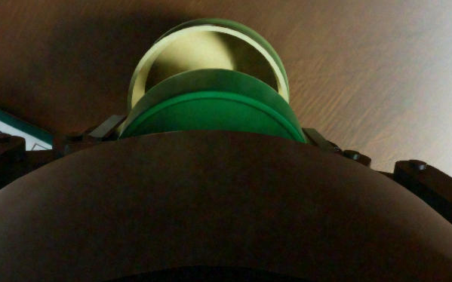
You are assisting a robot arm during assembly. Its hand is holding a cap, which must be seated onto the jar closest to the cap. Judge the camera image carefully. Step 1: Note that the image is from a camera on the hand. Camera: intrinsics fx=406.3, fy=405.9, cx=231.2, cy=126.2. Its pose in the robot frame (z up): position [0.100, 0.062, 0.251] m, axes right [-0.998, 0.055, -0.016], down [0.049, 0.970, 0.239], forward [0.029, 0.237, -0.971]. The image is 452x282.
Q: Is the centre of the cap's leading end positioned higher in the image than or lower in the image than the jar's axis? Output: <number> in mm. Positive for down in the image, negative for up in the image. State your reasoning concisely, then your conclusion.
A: Leading end at x=213, y=157, jar at x=207, y=108
Gap along the axis ≈ 7.6 mm
Pushed straight on, it lands at x=214, y=151
Its miss has a component of 42.8 px down in the image
Scale that way ≈ 2.52 px/mm
Offset = 42.8 / 2.52 = 17.0 mm
Final answer: +17.0
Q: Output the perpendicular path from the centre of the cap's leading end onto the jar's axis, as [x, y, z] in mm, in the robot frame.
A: [1.4, -17.1, 0.0]
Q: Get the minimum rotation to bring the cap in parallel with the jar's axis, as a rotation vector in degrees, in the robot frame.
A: [9, 2, 0]
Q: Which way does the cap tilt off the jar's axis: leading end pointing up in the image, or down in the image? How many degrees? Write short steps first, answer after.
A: Leading end at x=213, y=157
10 mm back along its center line: x=212, y=171
If it were straight, that would be at x=211, y=166
The difference has a component of 4.3 px down in the image
At about 2.71 px/mm, that's 4.3 / 2.71 = 1.6 mm
Its back end leans asin(1.6 / 10) = 9° that way, so its leading end points up in the image
Final answer: 9° up
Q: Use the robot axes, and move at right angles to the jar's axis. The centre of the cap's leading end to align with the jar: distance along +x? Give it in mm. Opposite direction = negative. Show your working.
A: Move right ≈ -2.3 mm, along [-1.00, 0.05, 0.00]
Move down in the image ≈ -17.0 mm, along [0.05, 1.00, 0.00]
x: -2.3 × -1.0 + -17.0 × 0.05 = 1.4 mm
Final answer: +1.4
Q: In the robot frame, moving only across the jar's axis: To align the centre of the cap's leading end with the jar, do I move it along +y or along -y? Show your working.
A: Move right ≈ -2.3 mm, along [-1.00, 0.05, 0.00]
Move down in the image ≈ -17.0 mm, along [0.05, 1.00, 0.00]
y: -2.3 × 0.05 + -17.0 × 1.0 = -17.1 mm
Final answer: -y
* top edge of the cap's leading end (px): x=211, y=67
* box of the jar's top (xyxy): [127, 27, 287, 183]
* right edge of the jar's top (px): x=289, y=109
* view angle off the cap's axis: 27°
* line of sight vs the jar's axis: 12°
